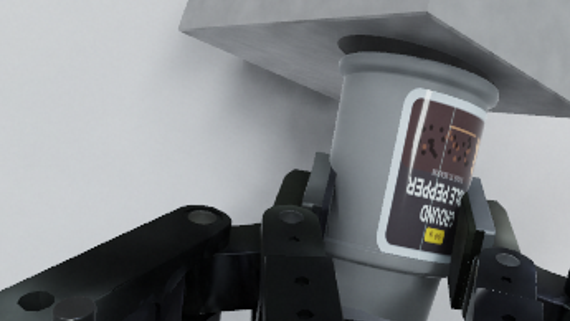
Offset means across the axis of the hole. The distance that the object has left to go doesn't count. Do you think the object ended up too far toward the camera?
Yes

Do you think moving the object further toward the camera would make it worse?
Yes

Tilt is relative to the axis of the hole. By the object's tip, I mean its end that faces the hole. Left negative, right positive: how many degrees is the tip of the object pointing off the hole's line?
-3°

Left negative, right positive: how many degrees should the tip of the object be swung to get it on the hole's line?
3°

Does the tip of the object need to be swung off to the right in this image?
Yes.

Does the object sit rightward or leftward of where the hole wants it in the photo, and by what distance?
Rightward, 2.0 mm

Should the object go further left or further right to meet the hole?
left
